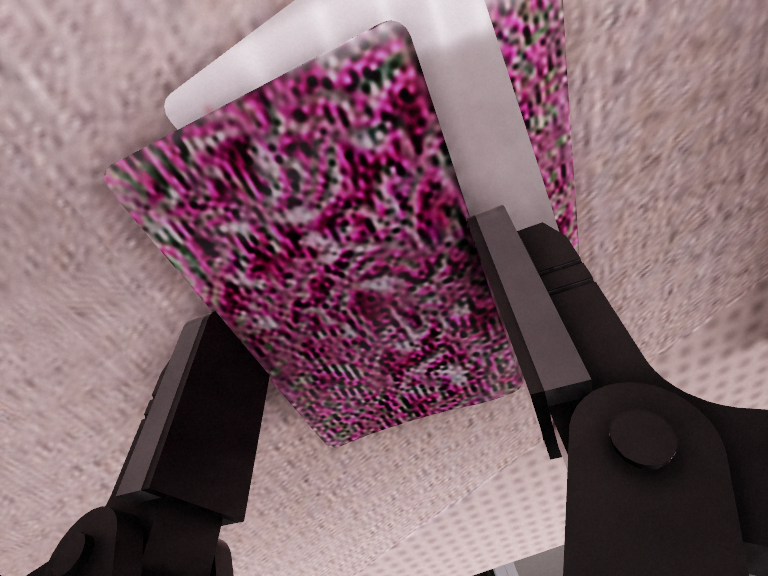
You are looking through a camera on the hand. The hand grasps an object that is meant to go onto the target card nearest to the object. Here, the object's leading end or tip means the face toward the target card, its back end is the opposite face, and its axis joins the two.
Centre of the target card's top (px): (413, 217)
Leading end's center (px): (356, 299)
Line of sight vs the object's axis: 37 degrees
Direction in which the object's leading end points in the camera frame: [-0.02, -0.57, 0.82]
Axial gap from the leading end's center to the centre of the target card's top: 8.3 mm
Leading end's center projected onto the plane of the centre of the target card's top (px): (353, 279)

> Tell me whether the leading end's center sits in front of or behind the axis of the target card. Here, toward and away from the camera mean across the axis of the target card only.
Behind

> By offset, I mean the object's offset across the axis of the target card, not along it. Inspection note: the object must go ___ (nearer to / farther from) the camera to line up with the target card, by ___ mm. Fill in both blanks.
Nearer to, 10.5 mm

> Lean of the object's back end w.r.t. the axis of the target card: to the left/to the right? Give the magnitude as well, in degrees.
8 degrees left

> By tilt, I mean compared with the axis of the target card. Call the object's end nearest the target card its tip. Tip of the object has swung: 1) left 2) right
2
